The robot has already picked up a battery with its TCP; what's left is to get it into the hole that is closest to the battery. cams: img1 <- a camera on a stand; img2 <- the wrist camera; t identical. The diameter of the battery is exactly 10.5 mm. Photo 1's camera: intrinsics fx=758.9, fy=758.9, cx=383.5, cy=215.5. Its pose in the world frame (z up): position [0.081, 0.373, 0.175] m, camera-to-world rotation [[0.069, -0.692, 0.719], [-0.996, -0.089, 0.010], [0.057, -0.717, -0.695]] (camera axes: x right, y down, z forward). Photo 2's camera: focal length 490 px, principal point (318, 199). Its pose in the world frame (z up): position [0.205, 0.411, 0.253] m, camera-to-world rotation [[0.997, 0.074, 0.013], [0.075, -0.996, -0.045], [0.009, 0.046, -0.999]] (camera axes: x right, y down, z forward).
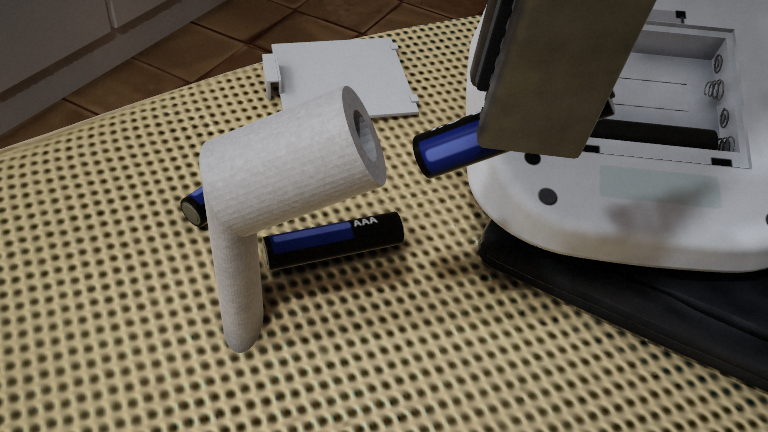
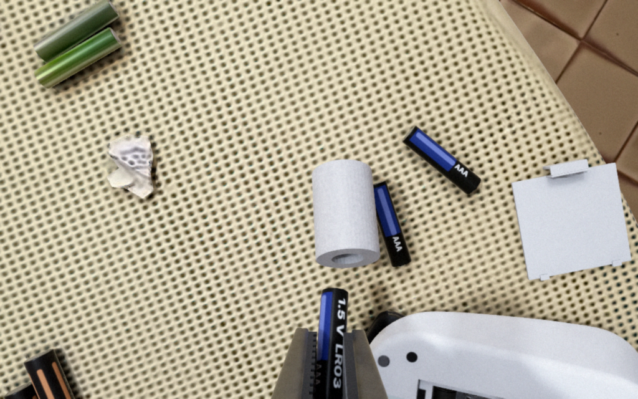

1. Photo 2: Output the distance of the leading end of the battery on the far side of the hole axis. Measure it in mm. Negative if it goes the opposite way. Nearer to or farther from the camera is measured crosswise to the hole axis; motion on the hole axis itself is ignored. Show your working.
Photo 2: leading end at (335, 291), hole at (348, 258)
Photo 1: leading end at (421, 157), hole at (365, 135)
Let g be the gap along the axis, d the offset away from photo 2's camera, and s the offset to the right in photo 2
s ≈ -5.8 mm
In photo 2 it looks 12.1 mm out along the axis: 0.95 g + 0.3 d = 12.1
In photo 1 it looks 9.4 mm across the axis (down is positive): 0.78 d - 0.63 s = 9.4
Solving: g = 10.4 mm, d = 7.4 mm
So: +7.4
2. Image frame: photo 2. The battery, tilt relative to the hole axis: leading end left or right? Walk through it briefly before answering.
Leading end at (335, 291)
30 mm back along its center line: (329, 371)
If it were straight, that would be at (340, 372)
The difference has a component of 10.0 px left
At about 2.78 px/mm, that's 10.0 / 2.78 = 3.6 mm
Its tail end leans asin(3.6 / 30) = 7° that way, so its leading end points right
So: Right
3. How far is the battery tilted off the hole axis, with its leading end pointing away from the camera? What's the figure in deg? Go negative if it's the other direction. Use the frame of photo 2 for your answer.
+6
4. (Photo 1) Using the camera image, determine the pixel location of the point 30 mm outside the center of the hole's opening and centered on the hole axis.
(488, 87)
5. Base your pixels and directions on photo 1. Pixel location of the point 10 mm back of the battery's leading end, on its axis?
(461, 143)
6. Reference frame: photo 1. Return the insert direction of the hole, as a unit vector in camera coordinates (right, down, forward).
[-0.91, 0.32, 0.25]
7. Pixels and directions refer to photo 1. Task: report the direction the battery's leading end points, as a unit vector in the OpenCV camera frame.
[-0.87, 0.29, 0.40]
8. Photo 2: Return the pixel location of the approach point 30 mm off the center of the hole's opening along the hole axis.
(354, 339)
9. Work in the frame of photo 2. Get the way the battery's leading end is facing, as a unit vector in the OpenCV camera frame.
[0.08, -0.86, 0.50]
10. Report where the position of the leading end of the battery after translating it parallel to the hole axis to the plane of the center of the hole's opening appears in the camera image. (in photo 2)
(333, 265)
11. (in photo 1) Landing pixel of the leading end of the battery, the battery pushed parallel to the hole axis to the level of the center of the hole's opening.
(379, 173)
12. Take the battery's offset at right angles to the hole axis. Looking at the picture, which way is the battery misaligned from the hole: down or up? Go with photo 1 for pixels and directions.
Down
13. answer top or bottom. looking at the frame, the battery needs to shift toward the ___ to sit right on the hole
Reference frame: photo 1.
top
